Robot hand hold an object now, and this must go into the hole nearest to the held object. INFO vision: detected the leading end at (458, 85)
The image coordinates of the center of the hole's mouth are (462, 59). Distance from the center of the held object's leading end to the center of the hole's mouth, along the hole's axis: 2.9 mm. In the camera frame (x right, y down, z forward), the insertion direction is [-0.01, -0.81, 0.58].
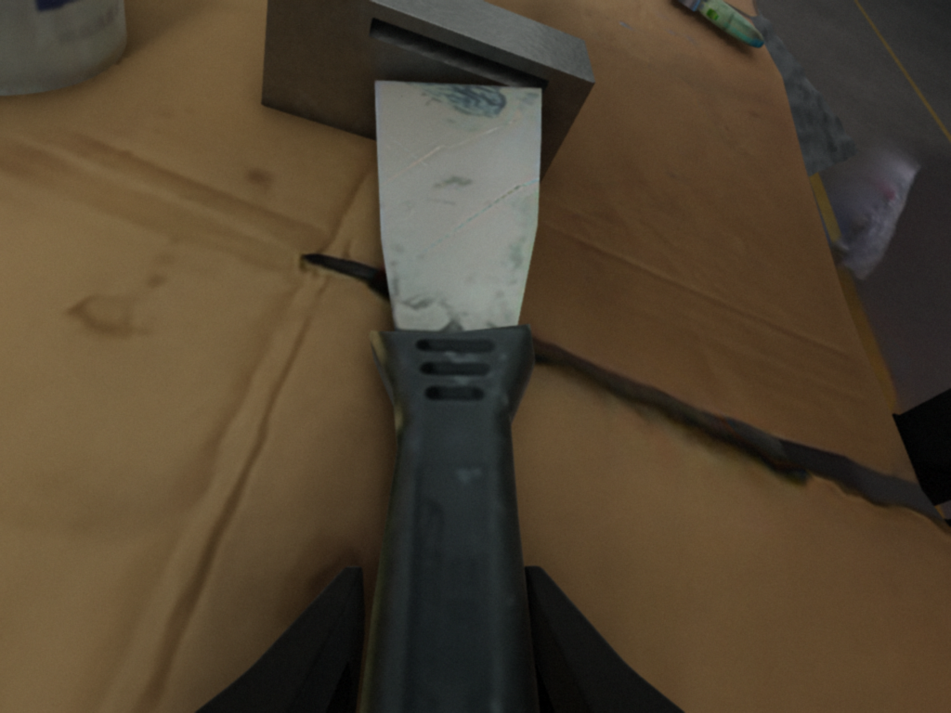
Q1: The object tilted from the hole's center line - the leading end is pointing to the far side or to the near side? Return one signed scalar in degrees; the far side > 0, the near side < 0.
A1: -3
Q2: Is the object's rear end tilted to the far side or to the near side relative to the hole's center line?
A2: Far side
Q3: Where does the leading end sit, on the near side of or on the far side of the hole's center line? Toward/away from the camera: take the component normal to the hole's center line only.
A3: Far side
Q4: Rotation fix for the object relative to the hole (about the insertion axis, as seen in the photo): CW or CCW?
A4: CW
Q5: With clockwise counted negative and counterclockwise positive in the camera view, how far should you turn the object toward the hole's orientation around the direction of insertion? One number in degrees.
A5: -17°
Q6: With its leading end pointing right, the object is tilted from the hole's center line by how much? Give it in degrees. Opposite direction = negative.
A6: 0
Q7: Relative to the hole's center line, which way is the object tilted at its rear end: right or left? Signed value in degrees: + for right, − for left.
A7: 0
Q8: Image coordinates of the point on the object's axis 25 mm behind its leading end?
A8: (457, 137)
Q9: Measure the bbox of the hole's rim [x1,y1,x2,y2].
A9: [368, 17, 549, 97]
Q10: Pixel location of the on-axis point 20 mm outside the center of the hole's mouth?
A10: (462, 96)
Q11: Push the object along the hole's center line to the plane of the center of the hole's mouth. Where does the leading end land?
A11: (458, 80)
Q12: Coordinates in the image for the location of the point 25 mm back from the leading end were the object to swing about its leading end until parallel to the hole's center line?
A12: (458, 133)
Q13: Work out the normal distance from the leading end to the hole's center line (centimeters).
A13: 0.65
